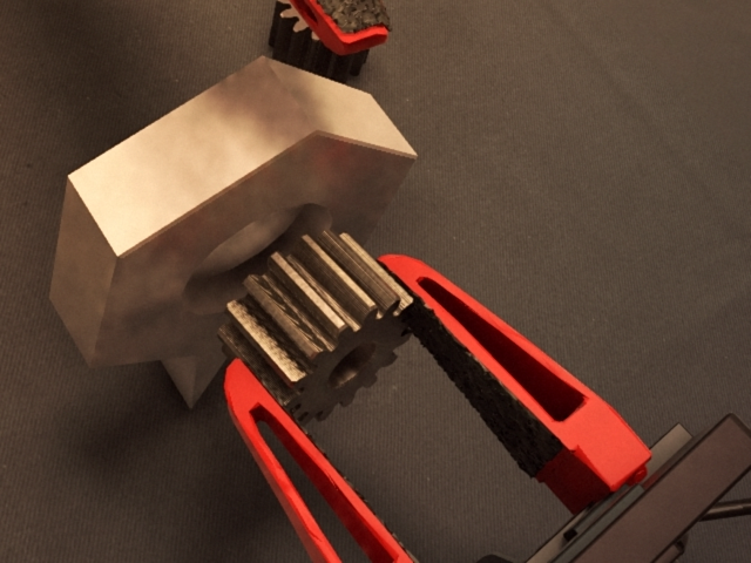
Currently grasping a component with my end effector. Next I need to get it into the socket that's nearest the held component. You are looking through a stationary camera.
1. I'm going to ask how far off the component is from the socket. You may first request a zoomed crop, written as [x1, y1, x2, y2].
[110, 90, 400, 380]
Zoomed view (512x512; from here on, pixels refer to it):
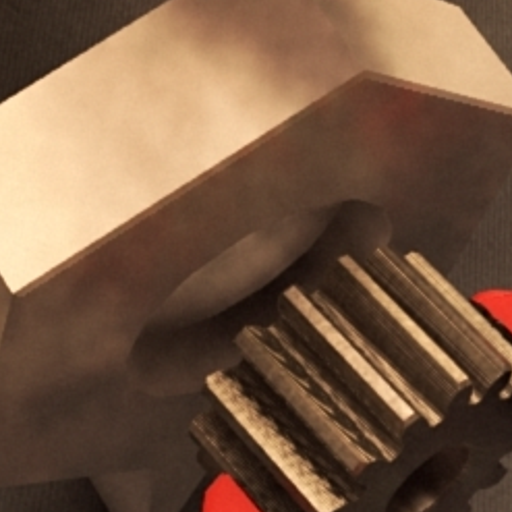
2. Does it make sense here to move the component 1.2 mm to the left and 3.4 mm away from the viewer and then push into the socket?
Not yet. Swing the component's tail end 8° to the left and 7° away from the viewer, pivoting on its leading end. Then make that move, and guide it straight in.
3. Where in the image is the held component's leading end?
(311, 359)
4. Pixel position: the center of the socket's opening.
(262, 302)
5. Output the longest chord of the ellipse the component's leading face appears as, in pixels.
301
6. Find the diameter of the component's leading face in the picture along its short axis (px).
134
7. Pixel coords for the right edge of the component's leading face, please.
(424, 262)
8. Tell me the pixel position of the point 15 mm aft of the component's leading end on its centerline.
(379, 432)
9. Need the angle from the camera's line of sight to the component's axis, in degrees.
64
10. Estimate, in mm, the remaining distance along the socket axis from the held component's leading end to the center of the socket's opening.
12.7 mm
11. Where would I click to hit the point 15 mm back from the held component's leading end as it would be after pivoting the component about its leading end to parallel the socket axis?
(369, 445)
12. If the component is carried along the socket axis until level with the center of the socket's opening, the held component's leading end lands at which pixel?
(264, 289)
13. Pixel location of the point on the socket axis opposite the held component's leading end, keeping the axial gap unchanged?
(309, 371)
